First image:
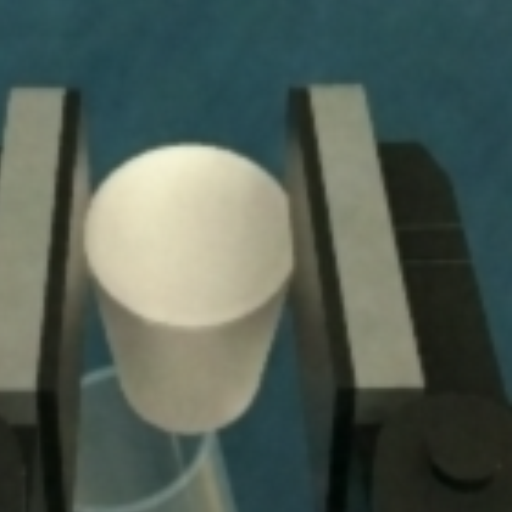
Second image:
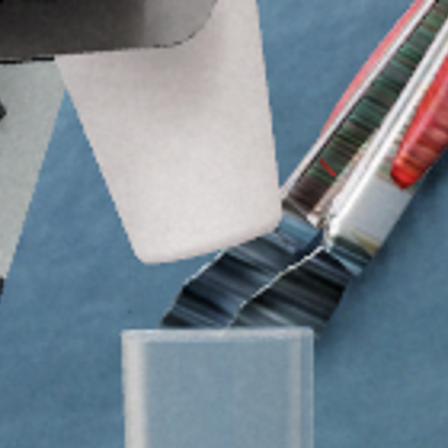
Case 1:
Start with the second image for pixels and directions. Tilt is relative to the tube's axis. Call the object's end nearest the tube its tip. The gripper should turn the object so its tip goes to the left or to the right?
So the tip goes to the left.

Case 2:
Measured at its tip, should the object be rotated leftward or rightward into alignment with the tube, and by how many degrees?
Leftward, 14.3°

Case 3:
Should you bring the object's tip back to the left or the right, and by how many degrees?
The left, 14.3°

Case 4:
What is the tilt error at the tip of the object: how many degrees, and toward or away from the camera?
10.6° away from the camera

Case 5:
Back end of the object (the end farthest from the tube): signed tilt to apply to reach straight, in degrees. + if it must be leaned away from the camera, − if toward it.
10.6°

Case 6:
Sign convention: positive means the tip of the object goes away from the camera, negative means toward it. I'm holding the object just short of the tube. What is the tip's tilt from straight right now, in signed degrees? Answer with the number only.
10.6

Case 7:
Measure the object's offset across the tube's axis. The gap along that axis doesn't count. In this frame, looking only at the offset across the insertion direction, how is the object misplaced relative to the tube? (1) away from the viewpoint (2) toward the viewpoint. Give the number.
2

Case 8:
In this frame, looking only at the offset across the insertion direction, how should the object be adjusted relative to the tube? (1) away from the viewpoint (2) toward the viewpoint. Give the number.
1
